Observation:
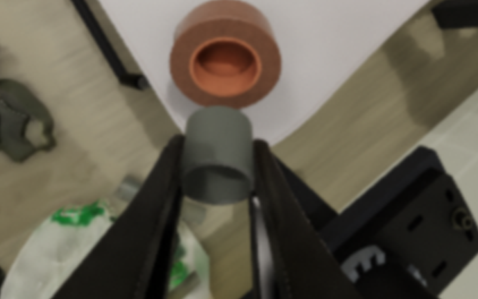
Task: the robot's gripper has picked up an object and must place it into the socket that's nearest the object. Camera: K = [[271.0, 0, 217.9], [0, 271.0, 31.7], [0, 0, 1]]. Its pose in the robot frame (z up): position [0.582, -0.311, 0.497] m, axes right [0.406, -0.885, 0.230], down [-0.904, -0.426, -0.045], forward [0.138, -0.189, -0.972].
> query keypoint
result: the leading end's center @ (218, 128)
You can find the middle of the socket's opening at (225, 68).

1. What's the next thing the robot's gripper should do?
Swing the object's tail end 5° toward the camera, pivoting on its leading end. Move the object 1.9 mm right and 10.1 mm toward the camera. Then guide it straight in.
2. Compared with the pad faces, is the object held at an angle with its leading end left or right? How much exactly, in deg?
0°
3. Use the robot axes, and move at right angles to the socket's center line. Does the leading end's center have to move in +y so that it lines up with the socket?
yes
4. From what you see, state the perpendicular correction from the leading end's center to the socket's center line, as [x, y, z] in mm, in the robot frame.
[8.3, 2.9, 5.4]
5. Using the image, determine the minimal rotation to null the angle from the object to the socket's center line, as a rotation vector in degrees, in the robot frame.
[-1, 4, -1]
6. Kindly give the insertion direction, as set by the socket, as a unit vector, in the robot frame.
[0.55, 0.00, -0.84]
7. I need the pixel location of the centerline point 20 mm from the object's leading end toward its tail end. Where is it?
(216, 179)
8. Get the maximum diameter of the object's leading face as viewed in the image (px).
67 px
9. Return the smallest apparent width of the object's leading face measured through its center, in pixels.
44 px
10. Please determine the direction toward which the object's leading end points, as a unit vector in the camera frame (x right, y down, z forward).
[0.04, -0.53, 0.85]
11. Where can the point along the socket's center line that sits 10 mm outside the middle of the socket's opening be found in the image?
(224, 82)
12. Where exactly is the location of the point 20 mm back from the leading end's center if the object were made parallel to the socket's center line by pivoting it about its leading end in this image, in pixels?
(217, 176)
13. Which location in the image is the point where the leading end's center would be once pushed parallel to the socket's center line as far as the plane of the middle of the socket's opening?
(220, 86)
